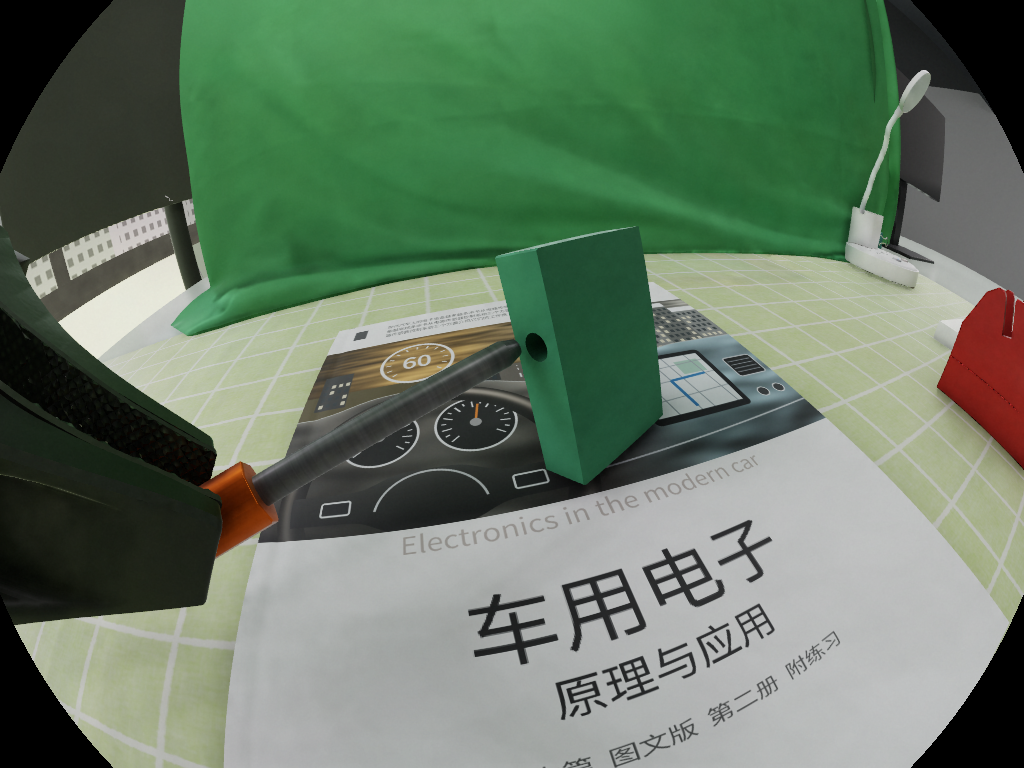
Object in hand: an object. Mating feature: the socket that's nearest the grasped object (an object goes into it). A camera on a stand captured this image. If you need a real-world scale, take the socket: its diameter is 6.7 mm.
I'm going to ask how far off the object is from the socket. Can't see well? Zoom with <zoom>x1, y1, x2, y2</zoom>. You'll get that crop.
<zoom>390, 240, 610, 460</zoom>
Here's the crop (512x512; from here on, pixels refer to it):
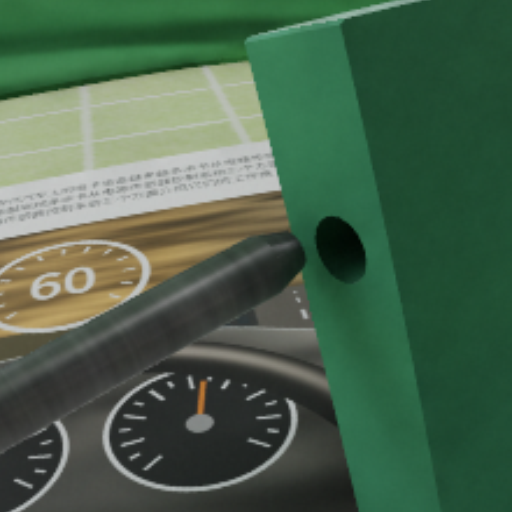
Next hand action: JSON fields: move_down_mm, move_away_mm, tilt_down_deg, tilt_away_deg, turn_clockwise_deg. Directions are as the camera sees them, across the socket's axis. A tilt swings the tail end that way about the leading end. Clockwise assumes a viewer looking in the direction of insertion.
{"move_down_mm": 1.9, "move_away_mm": -3.4, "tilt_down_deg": -2, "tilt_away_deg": -4, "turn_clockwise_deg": 0}
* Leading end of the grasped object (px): (292, 250)
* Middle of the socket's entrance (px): (340, 250)
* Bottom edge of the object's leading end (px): (304, 273)
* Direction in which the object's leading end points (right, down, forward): [0.76, -0.45, 0.47]
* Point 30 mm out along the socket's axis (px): (61, 389)
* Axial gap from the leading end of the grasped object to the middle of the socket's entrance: 2.5 mm
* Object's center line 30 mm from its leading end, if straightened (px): (11, 386)
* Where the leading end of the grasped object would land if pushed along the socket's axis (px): (311, 241)
